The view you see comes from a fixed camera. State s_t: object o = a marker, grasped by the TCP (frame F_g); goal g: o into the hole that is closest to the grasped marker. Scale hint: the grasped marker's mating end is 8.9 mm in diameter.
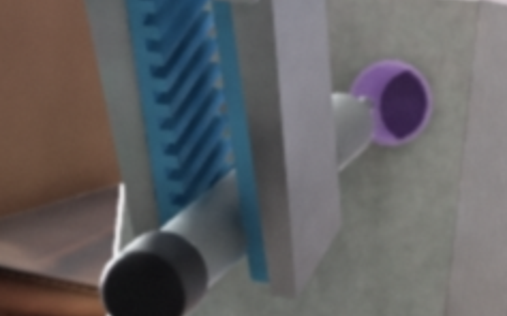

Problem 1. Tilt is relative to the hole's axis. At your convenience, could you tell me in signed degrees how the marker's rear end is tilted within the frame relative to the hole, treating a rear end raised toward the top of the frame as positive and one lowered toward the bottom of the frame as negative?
-19°
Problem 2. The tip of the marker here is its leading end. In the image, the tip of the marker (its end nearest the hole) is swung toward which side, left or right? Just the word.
right
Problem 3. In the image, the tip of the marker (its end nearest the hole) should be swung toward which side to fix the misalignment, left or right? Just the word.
left
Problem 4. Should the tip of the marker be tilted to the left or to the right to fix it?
The tip should be tilted to the left.
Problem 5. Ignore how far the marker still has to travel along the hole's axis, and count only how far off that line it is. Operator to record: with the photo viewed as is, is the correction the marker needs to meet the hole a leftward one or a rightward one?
Rightward
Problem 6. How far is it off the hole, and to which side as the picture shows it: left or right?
3 mm to the left
